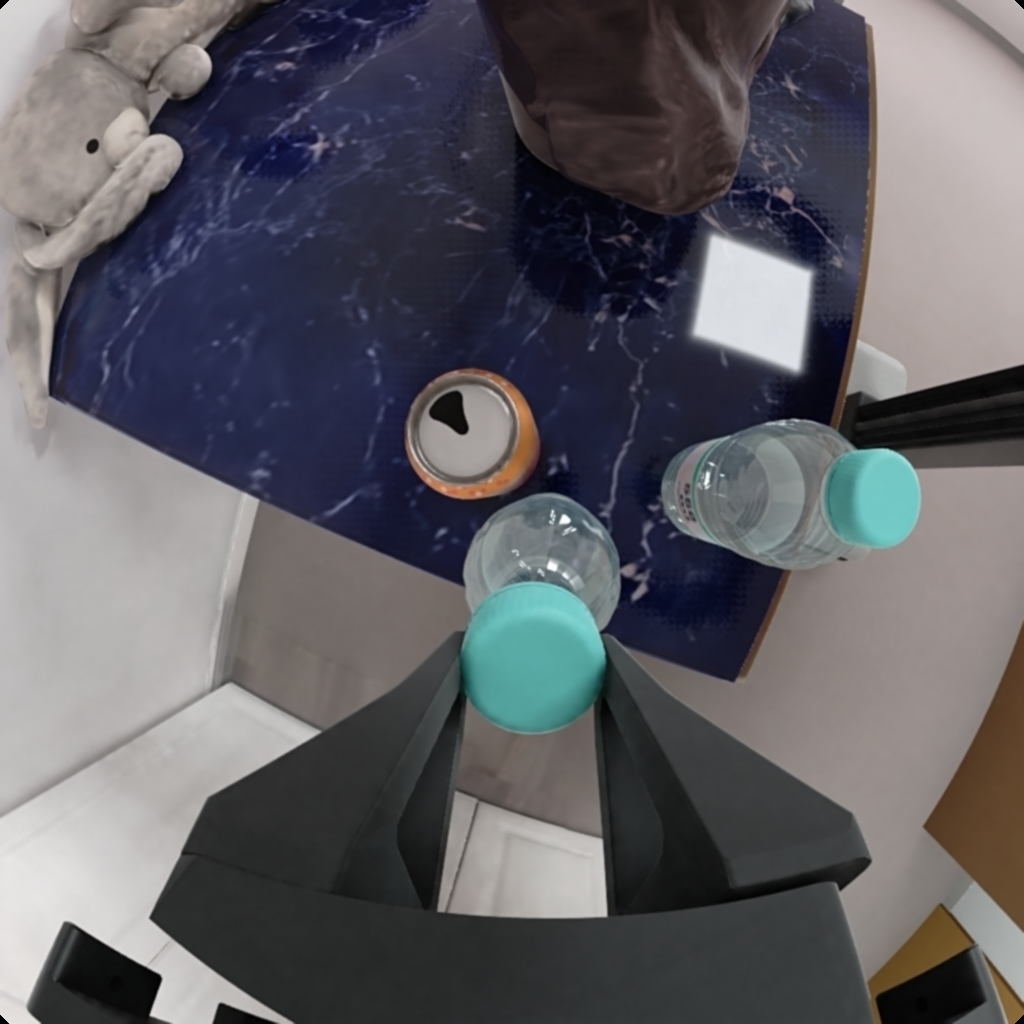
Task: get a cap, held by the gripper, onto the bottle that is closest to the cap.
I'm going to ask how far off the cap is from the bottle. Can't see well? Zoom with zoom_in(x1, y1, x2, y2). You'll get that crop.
zoom_in(410, 500, 640, 730)
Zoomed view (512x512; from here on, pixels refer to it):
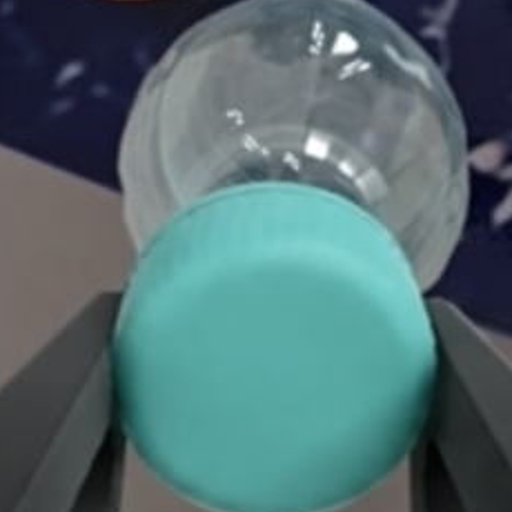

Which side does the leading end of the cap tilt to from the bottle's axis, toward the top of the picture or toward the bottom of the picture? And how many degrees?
up, 4°
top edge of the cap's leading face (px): [272, 180]
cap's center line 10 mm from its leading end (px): [272, 362]
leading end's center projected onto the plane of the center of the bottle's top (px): [284, 240]
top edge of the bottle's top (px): [284, 124]

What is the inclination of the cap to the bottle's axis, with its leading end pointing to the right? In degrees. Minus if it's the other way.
-4

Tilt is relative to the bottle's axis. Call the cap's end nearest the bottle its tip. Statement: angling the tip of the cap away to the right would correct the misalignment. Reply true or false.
true
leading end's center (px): [271, 324]
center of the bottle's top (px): [283, 240]
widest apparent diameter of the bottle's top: 234 px
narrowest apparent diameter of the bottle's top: 222 px

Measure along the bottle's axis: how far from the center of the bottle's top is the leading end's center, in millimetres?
Can't tell exactly when looking along the axis: probably 27 to 44 mm. A look from the side would help.
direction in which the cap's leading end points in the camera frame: [0.02, -0.12, 0.99]

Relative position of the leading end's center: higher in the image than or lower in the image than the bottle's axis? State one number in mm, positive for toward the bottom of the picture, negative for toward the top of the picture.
0.0
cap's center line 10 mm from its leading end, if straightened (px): [265, 356]
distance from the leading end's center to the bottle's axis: 0.2 mm
